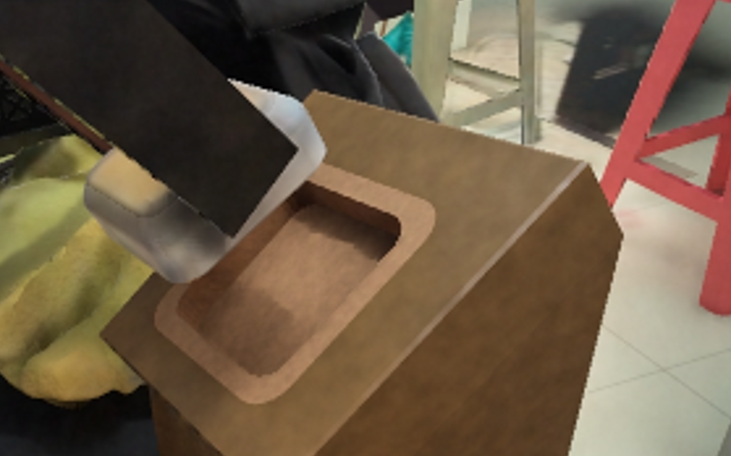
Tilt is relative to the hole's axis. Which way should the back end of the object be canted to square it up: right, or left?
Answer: It should be canted left.
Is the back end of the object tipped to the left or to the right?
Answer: right
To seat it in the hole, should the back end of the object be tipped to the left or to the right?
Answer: left
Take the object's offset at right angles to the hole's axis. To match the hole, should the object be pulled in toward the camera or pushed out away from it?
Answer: Pulled in
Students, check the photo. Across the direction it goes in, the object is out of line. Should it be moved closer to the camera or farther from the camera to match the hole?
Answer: Closer
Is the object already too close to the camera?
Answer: No
